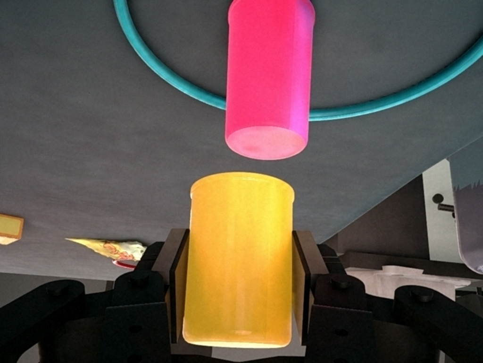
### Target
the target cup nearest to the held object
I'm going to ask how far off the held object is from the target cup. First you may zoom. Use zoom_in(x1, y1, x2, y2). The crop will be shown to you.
zoom_in(100, 73, 390, 363)
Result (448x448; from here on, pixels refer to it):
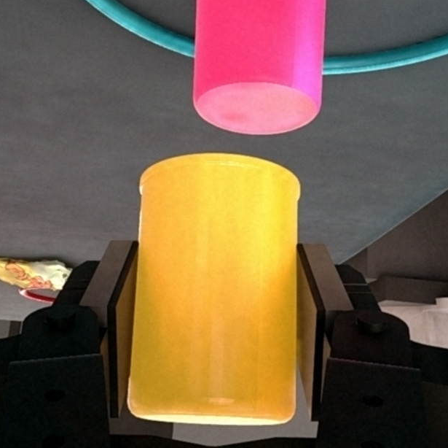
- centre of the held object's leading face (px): (219, 186)
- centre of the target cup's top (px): (256, 112)
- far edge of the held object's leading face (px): (220, 213)
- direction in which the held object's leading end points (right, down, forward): [0.04, -0.92, 0.40]
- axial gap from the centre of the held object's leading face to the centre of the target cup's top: 13.2 mm
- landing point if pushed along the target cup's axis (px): (223, 134)

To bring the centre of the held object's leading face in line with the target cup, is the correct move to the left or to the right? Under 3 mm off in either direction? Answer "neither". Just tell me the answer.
right

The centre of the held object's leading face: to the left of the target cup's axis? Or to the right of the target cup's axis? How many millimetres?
left, 7.5 mm

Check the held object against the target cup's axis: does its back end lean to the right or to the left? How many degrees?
right, 1°

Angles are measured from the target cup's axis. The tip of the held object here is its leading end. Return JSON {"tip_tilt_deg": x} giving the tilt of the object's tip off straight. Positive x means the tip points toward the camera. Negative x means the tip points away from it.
{"tip_tilt_deg": -4}

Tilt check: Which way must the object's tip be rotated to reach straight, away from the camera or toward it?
The tip must be rotated 4° toward the camera.

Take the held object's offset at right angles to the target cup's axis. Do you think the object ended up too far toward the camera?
No

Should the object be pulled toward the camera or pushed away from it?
pulled
